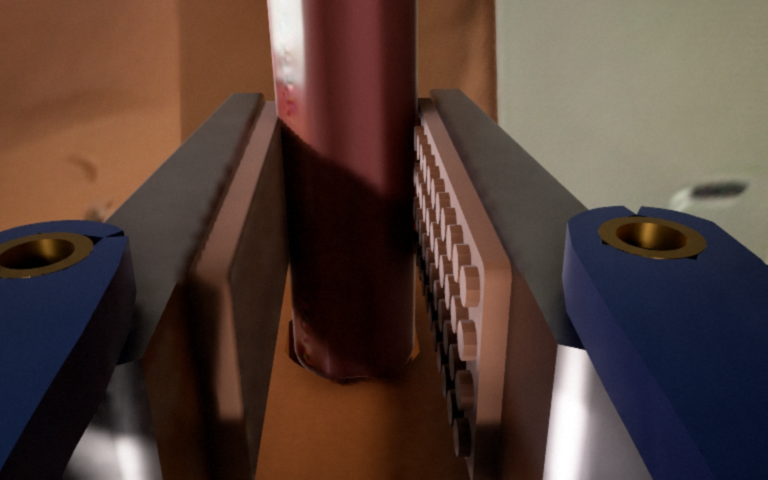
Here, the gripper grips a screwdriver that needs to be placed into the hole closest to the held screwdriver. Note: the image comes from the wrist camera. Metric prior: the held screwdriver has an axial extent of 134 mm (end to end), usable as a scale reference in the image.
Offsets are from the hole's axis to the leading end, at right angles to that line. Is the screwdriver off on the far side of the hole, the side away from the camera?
No

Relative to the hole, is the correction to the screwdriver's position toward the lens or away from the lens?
Away from the lens

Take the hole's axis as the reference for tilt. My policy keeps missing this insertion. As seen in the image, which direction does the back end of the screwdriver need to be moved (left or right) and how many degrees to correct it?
Right, 4 degrees

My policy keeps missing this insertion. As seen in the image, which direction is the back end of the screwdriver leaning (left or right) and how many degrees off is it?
Left, 4 degrees

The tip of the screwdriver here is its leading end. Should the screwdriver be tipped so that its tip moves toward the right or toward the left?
Its tip should move toward the left.
